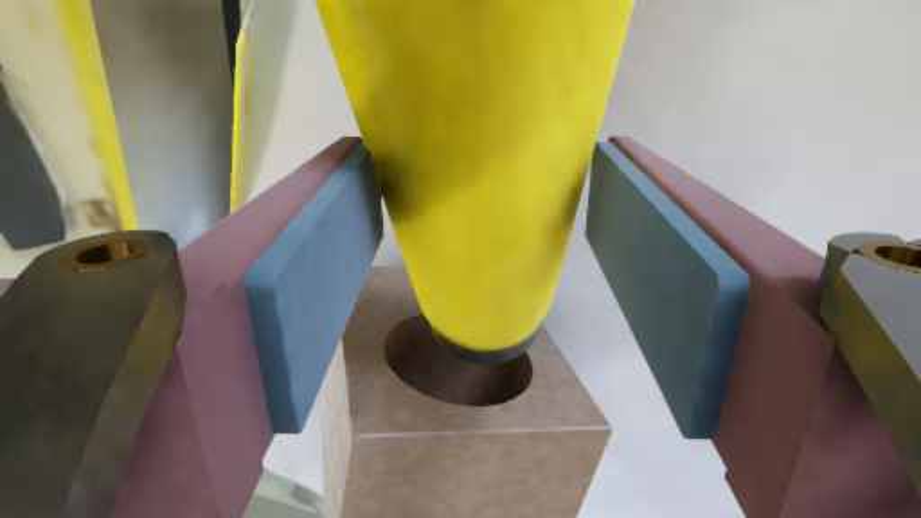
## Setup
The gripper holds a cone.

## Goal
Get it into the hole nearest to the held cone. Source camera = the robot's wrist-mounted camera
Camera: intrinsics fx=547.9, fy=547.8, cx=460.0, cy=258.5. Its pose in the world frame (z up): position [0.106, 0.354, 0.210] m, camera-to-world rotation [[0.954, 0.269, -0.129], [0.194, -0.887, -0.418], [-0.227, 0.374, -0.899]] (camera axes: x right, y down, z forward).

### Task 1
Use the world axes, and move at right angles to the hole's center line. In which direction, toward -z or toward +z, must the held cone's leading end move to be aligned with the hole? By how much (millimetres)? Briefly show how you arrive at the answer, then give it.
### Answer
Move to the right ≈ -4.8 mm, along [1.00, 0.00, -0.08]
Move further from the camera ≈ -0.6 mm, along [-0.08, 0.00, -1.00]
z: -4.8 × -0.08 + -0.6 × -1.0 = 1.0 mm
Answer: 1.0 mm +z
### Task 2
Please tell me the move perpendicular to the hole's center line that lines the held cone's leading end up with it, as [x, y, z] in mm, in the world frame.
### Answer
[-4.8, 0.0, 1.0]
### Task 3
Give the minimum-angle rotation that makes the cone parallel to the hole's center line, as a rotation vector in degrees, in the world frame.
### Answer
[-27, 0, -8]
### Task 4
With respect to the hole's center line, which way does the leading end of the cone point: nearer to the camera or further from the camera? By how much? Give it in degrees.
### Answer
26° further
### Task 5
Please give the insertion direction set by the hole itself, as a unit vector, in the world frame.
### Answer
[0.00, -1.00, 0.00]
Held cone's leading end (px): [485, 314]
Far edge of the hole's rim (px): [469, 317]
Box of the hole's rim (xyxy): [383, 313, 532, 406]
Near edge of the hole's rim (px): [446, 402]
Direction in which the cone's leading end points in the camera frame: [0.05, 0.65, 0.75]
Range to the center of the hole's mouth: 16.5 cm
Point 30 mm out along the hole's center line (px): [480, 265]
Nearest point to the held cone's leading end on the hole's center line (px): [469, 311]
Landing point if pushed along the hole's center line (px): [475, 357]
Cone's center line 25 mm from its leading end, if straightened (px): [505, 235]
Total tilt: 28°
